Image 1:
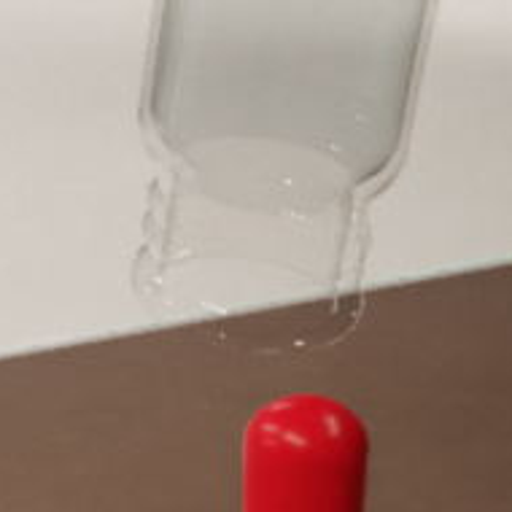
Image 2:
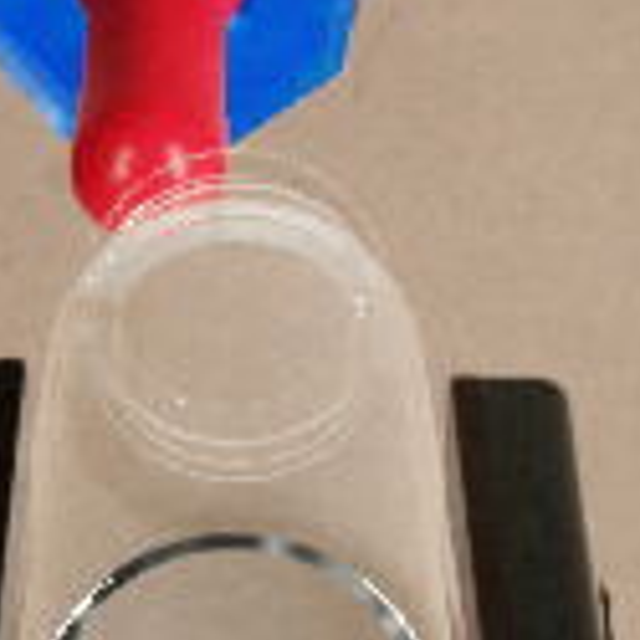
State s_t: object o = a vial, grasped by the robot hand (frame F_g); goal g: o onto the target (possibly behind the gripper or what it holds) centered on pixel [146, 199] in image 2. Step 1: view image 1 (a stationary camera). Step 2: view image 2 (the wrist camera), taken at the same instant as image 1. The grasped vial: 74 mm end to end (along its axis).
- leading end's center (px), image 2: (235, 292)
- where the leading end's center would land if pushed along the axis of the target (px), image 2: (235, 219)
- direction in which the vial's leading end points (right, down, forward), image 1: [-0.07, 0.85, 0.53]
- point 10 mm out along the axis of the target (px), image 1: (311, 305)
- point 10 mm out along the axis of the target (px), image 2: (142, 264)

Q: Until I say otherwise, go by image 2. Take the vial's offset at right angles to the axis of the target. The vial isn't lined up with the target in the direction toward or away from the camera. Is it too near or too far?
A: Too far
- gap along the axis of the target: 11.1 mm
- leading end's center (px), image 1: (243, 301)
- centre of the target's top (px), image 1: (307, 399)
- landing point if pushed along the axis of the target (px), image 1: (240, 405)
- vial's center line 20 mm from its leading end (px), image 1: (275, 119)

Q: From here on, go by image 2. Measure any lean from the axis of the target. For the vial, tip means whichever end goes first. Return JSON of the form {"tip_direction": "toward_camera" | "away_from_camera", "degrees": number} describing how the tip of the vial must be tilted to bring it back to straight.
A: {"tip_direction": "toward_camera", "degrees": 12}
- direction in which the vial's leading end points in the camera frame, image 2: [0.01, -0.31, 0.95]

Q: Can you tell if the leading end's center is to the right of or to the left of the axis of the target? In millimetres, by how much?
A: right, 7.1 mm

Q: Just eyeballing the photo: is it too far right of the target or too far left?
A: It's too far right.
